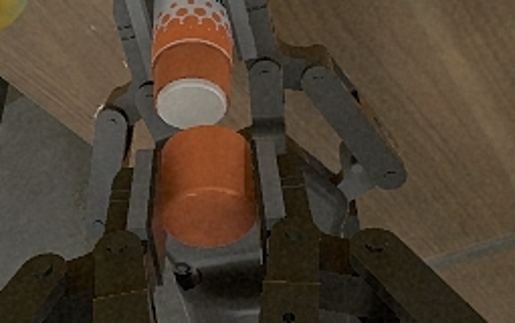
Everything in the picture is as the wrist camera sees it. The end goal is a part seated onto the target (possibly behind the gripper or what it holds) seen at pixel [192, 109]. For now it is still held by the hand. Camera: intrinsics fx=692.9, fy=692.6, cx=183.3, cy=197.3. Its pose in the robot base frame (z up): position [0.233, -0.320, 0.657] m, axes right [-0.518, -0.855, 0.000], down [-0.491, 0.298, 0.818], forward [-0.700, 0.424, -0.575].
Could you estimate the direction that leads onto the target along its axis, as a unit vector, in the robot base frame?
[0.00, 0.00, -1.00]
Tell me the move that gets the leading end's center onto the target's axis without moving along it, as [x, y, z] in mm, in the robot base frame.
[0.2, 4.7, 0.0]
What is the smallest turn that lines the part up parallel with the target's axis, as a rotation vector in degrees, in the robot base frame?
[-2, -3, 0]
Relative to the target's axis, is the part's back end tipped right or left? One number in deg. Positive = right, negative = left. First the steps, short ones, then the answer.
Leading end at (206, 156)
20 mm back along its center line: (208, 208)
If it were straight, that would be at (207, 211)
The difference has a component of 0.4 px right
At about 3.51 px/mm, that's 0.4 / 3.51 = 0.1 mm
Its back end leans asin(0.1 / 20) = 0° that way
Answer: 0
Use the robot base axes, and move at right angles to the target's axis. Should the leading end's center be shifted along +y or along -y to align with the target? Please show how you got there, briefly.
Move right ≈ -4.2 mm, along [-0.49, -0.87, 0.00]
Move farther from the camera ≈ 2.2 mm, along [-0.87, 0.49, 0.00]
y: -4.2 × -0.87 + 2.2 × 0.49 = 4.7 mm
Answer: +y
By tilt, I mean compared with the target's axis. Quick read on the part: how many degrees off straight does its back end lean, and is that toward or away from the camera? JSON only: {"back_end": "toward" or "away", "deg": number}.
{"back_end": "toward", "deg": 4}
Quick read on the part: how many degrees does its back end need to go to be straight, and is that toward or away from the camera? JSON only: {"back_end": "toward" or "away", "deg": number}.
{"back_end": "away", "deg": 4}
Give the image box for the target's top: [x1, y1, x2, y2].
[157, 84, 227, 131]
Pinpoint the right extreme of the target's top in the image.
(227, 108)
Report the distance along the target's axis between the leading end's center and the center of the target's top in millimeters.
21.4 mm
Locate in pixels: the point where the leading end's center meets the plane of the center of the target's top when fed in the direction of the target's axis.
(205, 104)
